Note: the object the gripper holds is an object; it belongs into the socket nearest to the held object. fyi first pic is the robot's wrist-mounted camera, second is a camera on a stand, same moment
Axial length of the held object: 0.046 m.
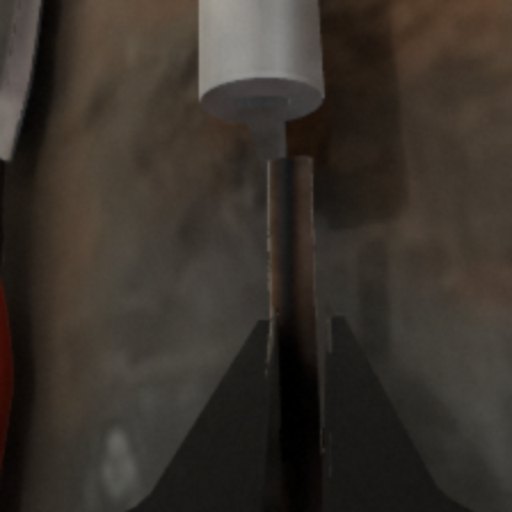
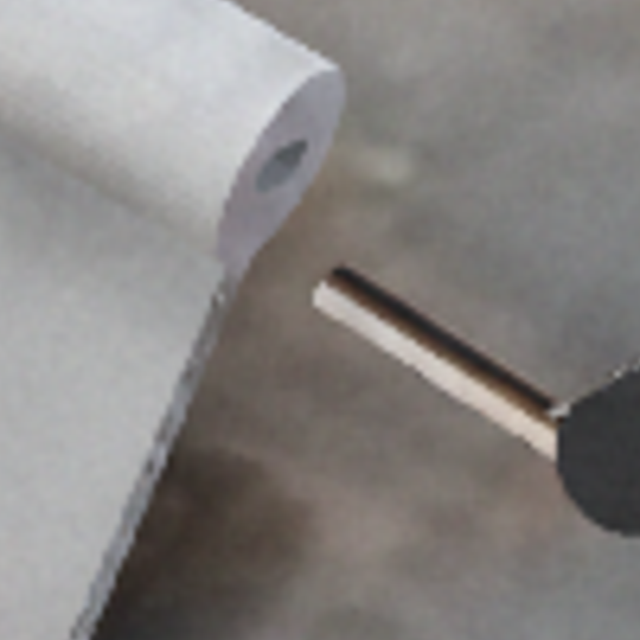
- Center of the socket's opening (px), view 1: (261, 102)
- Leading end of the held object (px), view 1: (289, 158)
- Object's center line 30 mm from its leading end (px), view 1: (301, 475)
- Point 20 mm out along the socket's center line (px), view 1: (268, 306)
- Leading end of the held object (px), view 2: (328, 281)
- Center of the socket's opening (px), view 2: (280, 167)
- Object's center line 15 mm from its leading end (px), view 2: (552, 423)
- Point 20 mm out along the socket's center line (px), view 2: (587, 348)
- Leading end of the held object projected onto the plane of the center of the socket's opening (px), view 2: (264, 243)
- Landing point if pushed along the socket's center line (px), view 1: (287, 120)

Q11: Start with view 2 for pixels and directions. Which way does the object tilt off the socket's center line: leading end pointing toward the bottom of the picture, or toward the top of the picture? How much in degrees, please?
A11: Up, 1.7 degrees

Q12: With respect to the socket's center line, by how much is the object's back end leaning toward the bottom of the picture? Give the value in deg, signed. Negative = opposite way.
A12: 1.7

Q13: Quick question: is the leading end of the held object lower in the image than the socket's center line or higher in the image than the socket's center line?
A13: Lower

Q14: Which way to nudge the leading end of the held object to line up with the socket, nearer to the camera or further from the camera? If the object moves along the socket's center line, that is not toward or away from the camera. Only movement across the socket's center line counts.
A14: Nearer

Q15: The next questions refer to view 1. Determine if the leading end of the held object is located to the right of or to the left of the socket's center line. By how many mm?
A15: Right, 2.6 mm

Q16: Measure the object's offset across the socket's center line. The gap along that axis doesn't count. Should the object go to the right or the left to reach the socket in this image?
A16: The left
